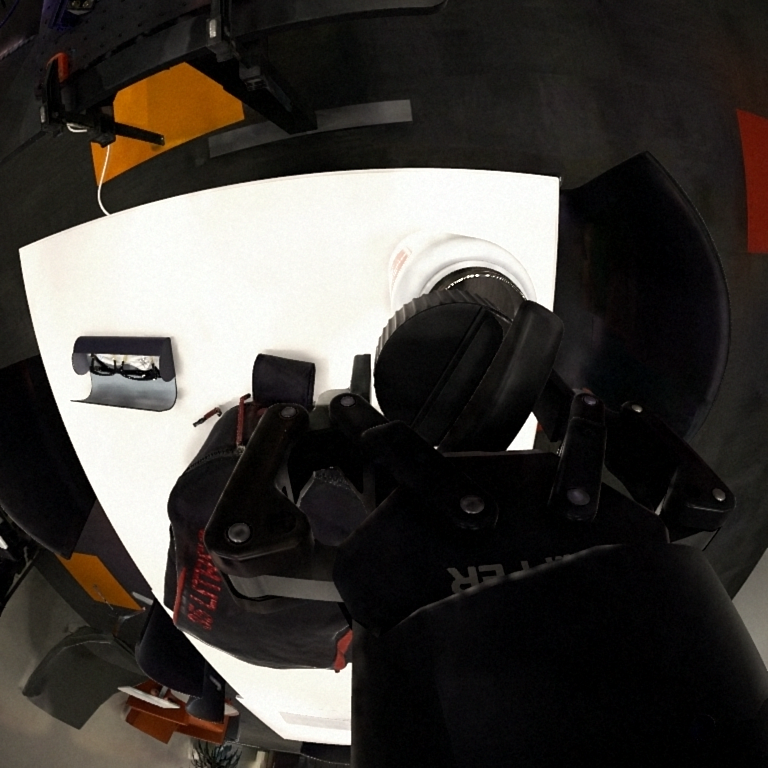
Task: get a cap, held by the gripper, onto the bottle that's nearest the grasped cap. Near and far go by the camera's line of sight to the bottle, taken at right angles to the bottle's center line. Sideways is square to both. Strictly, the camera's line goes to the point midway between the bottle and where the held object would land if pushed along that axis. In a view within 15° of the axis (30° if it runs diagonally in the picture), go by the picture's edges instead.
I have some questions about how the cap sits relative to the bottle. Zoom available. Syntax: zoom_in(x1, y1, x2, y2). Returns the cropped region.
zoom_in(260, 180, 570, 490)
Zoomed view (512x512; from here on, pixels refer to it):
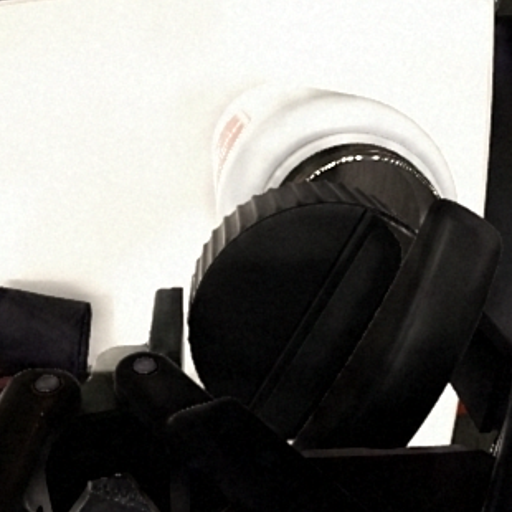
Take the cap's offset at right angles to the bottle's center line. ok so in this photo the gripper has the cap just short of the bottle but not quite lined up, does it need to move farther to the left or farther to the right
farther to the right
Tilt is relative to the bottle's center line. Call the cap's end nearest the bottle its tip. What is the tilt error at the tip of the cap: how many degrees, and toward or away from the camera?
4.0° toward the camera
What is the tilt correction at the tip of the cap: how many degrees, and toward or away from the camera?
4.0° away from the camera
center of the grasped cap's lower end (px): [309, 296]
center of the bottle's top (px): [365, 245]
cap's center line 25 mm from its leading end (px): [326, 338]
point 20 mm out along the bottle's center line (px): [382, 265]
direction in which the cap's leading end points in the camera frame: [-0.02, -0.48, 0.88]
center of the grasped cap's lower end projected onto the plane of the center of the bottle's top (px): [300, 274]
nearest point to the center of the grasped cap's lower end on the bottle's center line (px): [380, 264]
